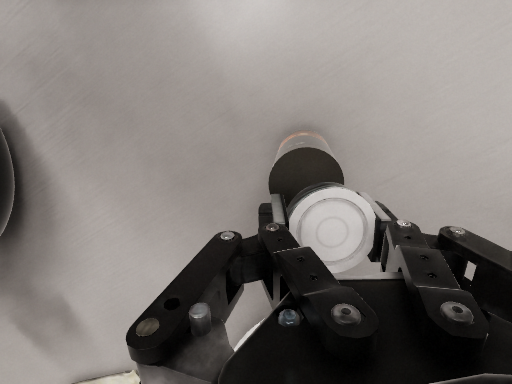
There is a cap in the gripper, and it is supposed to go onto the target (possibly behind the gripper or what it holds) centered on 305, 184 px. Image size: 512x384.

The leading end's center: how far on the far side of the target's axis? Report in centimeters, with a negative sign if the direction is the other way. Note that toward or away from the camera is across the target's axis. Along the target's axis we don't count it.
1.5

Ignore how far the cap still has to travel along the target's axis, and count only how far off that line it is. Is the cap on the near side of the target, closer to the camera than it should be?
No

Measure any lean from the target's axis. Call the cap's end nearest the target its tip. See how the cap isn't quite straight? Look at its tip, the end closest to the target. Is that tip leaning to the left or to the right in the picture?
Left

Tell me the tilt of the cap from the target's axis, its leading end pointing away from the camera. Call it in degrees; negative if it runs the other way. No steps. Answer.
2
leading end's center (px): (325, 222)
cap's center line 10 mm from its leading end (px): (330, 230)
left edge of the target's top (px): (268, 189)
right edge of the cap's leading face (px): (366, 215)
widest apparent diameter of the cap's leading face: 84 px
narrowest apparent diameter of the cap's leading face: 77 px
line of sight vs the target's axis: 16°
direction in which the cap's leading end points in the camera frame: [-0.02, -0.24, 0.97]
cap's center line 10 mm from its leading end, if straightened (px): (327, 231)
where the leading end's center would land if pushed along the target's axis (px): (322, 208)
